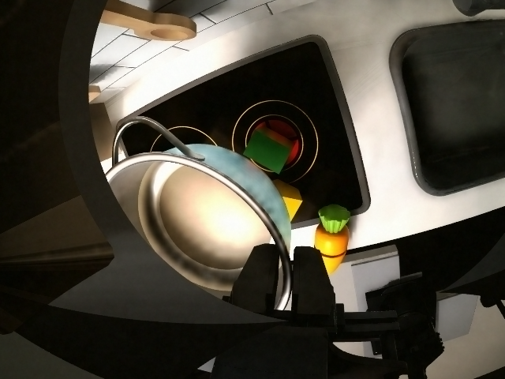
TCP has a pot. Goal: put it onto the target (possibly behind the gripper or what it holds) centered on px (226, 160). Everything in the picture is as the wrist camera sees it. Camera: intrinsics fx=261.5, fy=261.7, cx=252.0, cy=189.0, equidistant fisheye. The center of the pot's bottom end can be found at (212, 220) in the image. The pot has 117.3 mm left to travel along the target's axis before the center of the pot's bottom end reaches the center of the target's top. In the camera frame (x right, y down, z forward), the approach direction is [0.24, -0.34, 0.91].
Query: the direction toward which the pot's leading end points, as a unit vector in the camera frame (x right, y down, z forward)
[0.24, -0.36, 0.90]
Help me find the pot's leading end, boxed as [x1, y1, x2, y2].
[152, 150, 283, 276]
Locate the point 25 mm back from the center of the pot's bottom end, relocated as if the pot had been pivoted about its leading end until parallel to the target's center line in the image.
(196, 238)
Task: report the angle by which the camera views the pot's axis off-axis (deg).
37°
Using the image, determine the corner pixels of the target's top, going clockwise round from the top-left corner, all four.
(117, 127), (315, 39), (364, 207), (169, 247)
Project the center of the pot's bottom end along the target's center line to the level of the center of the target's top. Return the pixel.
(253, 171)
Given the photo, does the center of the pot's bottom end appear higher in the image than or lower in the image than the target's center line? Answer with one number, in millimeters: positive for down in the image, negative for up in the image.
10.6
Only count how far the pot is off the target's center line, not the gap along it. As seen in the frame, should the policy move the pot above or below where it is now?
Above
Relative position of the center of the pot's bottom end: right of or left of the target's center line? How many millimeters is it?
right, 30.6 mm
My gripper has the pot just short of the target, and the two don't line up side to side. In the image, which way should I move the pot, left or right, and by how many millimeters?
Left, 30.6 mm
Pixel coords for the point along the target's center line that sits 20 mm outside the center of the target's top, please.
(220, 165)
